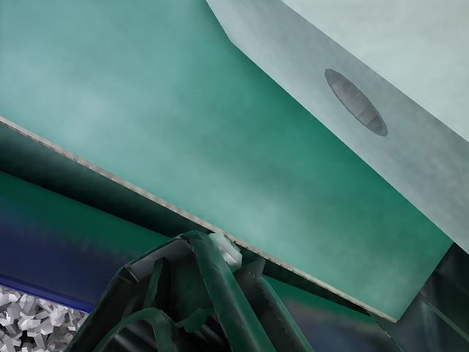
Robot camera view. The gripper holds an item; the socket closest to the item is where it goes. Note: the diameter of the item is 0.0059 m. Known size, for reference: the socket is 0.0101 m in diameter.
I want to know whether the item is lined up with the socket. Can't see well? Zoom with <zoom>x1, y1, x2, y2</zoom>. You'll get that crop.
<zoom>189, 70, 469, 350</zoom>
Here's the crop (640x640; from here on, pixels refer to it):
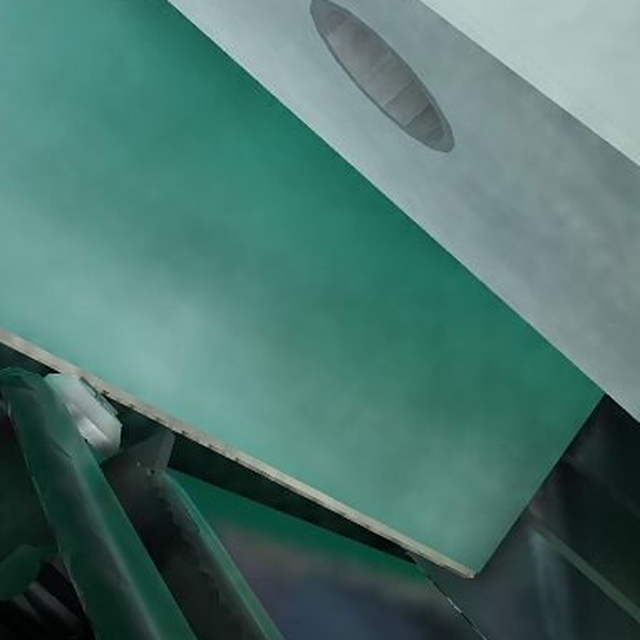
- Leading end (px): (100, 394)
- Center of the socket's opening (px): (380, 76)
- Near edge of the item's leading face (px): (99, 395)
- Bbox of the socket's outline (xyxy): [320, 10, 442, 142]
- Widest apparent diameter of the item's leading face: 101 px
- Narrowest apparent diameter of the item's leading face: 3 px
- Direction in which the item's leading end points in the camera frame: [0.71, -0.70, 0.06]
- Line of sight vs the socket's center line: 76 deg
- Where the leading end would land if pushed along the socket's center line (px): (413, 112)
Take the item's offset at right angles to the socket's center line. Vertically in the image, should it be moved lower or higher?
Higher
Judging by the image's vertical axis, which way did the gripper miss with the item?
Down
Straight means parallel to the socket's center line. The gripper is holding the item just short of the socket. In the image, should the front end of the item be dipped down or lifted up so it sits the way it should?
down
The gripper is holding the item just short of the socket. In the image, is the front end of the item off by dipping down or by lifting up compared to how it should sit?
up
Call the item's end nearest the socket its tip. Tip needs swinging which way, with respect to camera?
Toward the camera.
